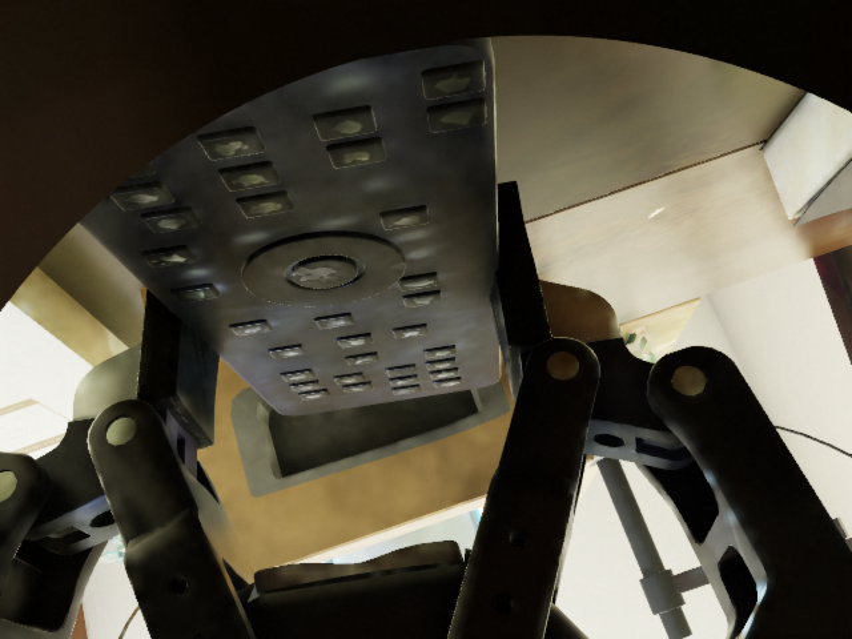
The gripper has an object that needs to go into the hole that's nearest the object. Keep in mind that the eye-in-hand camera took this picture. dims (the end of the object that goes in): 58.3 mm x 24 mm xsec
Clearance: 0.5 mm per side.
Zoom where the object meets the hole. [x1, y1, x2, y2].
[170, 40, 680, 550]
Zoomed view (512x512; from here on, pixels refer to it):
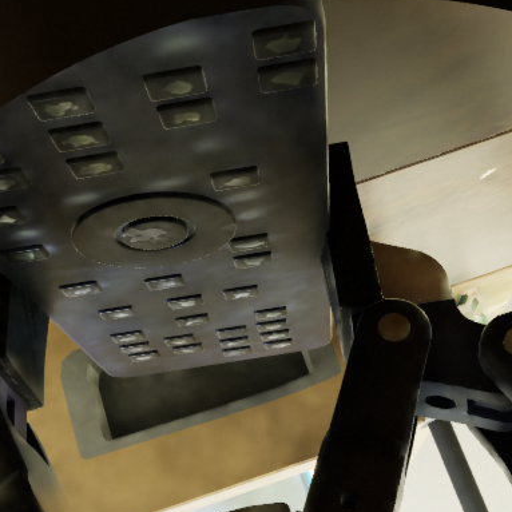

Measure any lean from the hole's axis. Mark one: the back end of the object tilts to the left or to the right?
left

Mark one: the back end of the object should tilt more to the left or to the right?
right

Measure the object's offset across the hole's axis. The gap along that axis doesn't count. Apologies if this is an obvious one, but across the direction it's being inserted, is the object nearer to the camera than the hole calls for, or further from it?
further

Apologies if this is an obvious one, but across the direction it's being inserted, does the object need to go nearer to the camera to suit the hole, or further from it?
nearer

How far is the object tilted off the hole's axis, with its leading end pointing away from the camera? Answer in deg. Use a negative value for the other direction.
-1

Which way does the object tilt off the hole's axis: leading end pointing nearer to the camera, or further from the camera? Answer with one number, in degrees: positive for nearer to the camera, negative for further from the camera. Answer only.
1

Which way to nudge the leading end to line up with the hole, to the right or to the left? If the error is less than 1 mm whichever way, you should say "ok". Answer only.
Left

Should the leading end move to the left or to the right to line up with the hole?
Left

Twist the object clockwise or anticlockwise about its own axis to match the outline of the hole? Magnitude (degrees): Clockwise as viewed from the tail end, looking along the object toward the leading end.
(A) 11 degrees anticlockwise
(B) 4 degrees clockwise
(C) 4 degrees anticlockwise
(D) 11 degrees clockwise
A

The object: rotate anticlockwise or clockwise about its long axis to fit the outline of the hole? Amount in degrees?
Anticlockwise, 11 degrees
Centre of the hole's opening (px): (198, 366)
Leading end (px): (217, 325)
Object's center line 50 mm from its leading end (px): (185, 252)
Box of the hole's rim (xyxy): [82, 292, 315, 445]
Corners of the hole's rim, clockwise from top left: (82, 358), (285, 292), (315, 374), (105, 445)
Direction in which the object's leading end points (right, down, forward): [0.09, 0.35, 0.93]
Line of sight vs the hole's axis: 16 degrees
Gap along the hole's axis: 10.0 mm
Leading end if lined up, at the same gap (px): (194, 356)
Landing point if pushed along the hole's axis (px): (220, 335)
